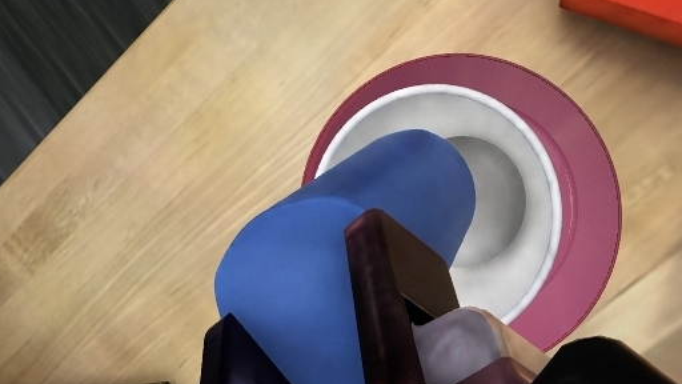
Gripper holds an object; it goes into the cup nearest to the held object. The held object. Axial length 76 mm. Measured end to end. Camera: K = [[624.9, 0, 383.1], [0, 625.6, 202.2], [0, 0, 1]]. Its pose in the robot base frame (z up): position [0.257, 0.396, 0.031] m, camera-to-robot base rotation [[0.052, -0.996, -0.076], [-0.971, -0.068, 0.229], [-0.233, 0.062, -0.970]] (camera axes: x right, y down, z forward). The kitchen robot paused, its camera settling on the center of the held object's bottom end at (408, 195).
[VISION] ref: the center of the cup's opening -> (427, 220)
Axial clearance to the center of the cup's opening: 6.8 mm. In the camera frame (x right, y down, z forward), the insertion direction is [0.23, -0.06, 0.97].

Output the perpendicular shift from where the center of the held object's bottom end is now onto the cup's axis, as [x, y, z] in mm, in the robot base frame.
[-7.4, -5.0, 0.0]

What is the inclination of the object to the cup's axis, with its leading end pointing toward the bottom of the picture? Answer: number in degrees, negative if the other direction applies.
-11

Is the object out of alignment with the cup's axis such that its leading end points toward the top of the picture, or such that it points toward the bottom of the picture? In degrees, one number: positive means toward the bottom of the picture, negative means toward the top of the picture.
-11

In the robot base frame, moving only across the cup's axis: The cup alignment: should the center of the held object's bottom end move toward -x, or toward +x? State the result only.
-x

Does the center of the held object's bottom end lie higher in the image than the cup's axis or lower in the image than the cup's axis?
higher

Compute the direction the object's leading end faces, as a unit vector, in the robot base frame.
[0.20, -0.01, -0.98]

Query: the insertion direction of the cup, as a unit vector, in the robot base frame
[0.00, 0.00, -1.00]

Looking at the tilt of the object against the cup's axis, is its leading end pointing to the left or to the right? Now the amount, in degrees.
right, 1°

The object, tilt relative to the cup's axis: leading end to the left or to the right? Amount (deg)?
right, 1°

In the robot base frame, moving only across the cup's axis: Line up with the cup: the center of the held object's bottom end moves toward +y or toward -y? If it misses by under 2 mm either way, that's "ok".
-y

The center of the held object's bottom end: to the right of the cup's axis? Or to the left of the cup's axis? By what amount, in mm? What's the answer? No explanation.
left, 5 mm

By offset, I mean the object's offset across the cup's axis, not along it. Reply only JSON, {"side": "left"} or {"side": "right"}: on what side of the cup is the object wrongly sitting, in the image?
{"side": "left"}

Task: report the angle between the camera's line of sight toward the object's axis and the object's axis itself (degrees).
19°

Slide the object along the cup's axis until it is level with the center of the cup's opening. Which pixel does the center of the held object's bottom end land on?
(412, 194)

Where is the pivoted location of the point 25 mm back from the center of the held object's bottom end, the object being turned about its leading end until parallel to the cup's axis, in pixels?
(389, 200)
